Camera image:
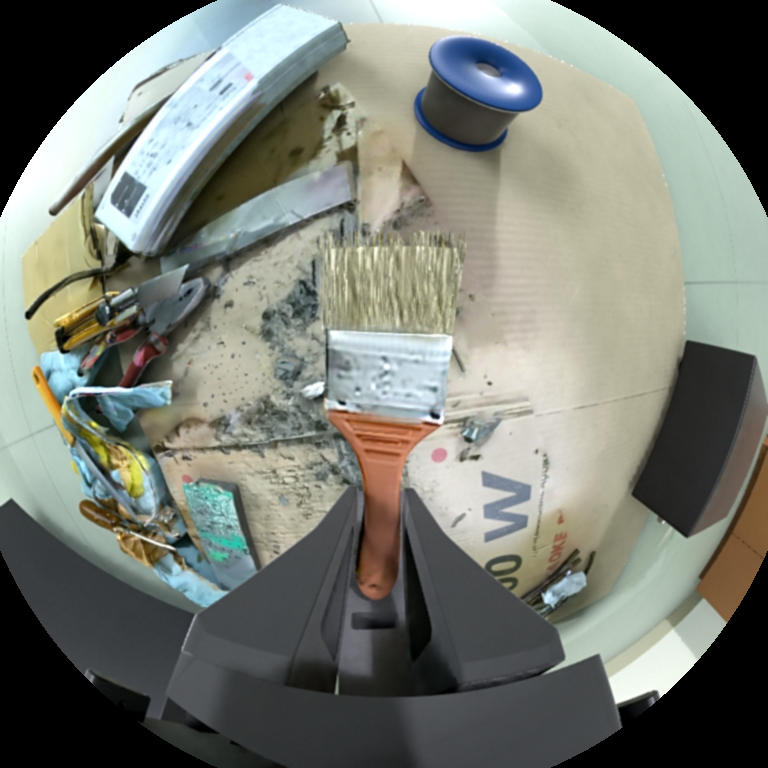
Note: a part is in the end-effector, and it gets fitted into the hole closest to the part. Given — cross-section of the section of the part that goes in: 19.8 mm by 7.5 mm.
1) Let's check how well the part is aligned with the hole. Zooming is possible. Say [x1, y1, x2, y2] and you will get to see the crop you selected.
[290, 470, 480, 660]
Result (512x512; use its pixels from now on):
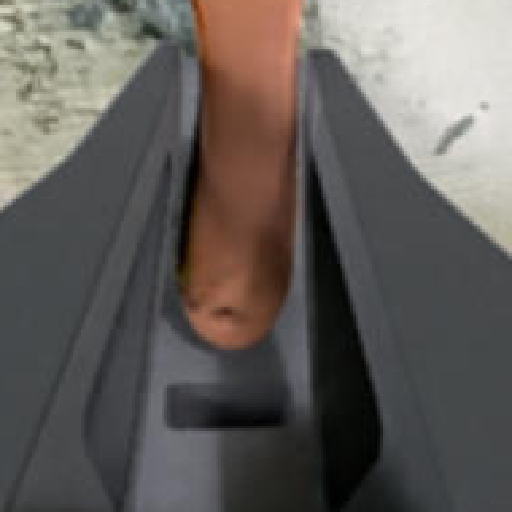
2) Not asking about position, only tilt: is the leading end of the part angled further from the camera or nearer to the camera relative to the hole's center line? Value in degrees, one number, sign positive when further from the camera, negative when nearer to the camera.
-1
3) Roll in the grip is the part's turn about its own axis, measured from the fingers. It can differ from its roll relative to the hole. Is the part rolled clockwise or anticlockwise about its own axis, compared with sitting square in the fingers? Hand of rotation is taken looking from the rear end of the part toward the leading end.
Clockwise
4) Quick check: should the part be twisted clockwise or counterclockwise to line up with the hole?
counterclockwise
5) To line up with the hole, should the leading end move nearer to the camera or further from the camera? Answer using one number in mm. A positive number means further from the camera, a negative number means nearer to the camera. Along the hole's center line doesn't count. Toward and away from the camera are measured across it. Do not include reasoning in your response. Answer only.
-12.5
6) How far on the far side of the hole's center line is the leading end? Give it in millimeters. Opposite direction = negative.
12.5
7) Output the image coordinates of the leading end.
(230, 337)
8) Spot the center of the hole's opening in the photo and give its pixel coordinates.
(229, 405)
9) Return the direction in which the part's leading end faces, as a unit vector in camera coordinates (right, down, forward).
[-0.04, 0.97, 0.24]
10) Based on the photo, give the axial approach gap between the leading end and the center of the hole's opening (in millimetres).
5.6
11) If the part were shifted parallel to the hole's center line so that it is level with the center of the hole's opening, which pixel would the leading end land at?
(229, 352)
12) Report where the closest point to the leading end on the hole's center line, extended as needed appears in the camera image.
(229, 391)
